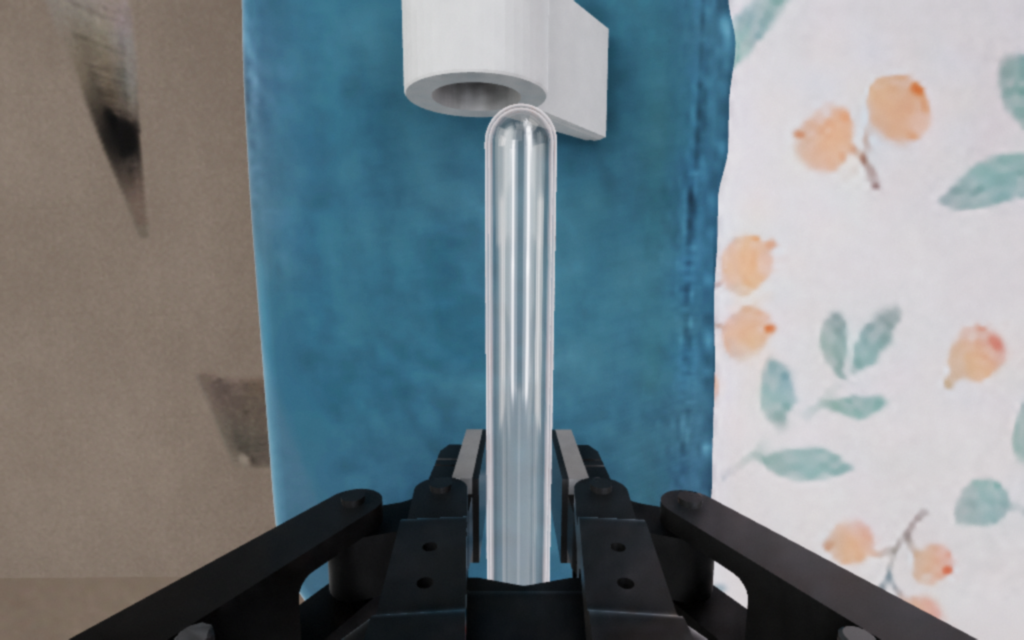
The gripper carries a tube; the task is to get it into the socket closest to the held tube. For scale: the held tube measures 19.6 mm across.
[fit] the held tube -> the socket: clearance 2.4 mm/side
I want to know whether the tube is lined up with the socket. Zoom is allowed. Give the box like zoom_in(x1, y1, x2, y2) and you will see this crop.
zoom_in(170, 0, 570, 400)
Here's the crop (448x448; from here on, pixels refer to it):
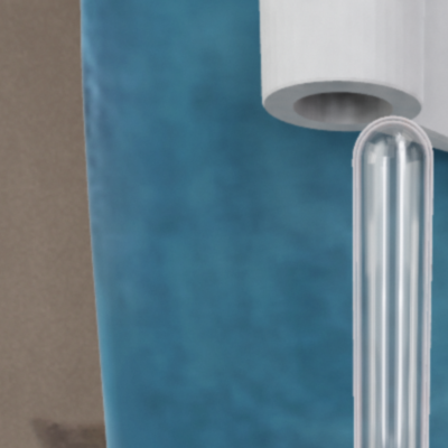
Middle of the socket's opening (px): [343, 109]
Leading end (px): [393, 117]
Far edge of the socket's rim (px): [345, 124]
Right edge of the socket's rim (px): [393, 109]
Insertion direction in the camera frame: [0.00, -0.99, -0.13]
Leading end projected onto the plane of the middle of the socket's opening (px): [393, 107]
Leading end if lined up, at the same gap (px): [343, 119]

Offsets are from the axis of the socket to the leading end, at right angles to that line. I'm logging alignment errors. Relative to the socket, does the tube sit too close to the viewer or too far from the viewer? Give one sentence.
It sits too close to the viewer.

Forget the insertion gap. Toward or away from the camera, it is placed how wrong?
Too much toward the camera

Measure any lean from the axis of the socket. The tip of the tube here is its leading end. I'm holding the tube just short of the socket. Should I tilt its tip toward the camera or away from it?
Away from the camera.
